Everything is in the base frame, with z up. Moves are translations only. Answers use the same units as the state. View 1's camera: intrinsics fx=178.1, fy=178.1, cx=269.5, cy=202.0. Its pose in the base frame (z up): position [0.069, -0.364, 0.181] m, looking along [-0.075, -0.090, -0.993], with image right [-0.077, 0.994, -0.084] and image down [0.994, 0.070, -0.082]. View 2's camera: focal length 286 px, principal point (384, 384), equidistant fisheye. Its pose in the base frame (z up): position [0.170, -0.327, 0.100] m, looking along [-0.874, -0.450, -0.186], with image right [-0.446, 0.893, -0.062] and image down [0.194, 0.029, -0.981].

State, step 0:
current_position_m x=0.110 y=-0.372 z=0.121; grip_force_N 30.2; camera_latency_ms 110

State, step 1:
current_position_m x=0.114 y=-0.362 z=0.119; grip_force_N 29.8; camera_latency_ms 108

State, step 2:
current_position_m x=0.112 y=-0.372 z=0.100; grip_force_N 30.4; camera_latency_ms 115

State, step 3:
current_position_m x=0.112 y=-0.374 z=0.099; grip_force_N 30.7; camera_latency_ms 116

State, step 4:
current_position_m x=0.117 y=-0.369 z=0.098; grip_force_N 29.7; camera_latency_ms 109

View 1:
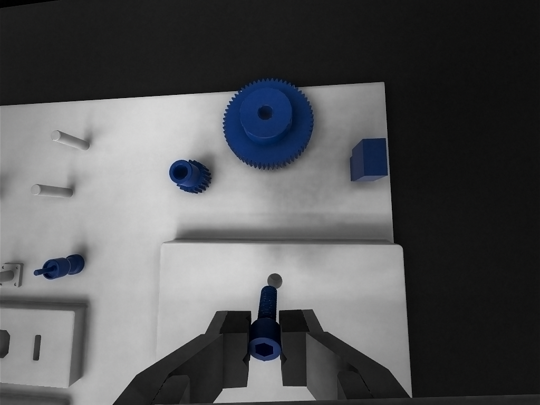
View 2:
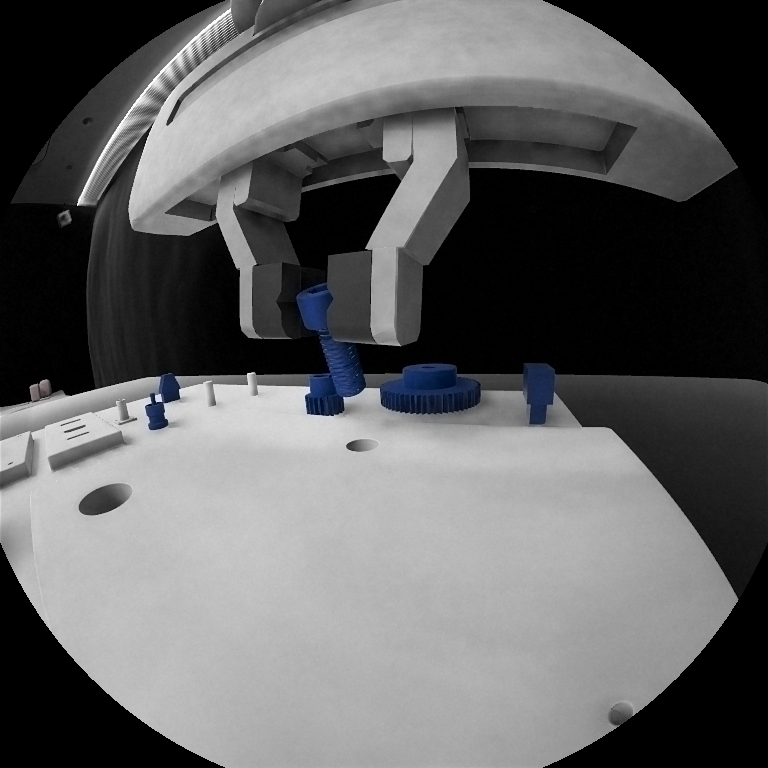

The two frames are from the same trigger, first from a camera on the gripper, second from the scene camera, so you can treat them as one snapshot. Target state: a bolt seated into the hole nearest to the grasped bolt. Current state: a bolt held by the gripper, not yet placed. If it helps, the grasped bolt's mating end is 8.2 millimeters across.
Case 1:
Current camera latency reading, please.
109 ms
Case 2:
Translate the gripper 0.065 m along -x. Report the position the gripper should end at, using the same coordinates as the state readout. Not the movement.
x=0.052 y=-0.369 z=0.098
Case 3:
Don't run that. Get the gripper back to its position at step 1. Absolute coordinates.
x=0.114 y=-0.362 z=0.119
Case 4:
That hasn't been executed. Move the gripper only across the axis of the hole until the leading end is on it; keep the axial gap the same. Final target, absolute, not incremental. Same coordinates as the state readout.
x=0.117 y=-0.367 z=0.098
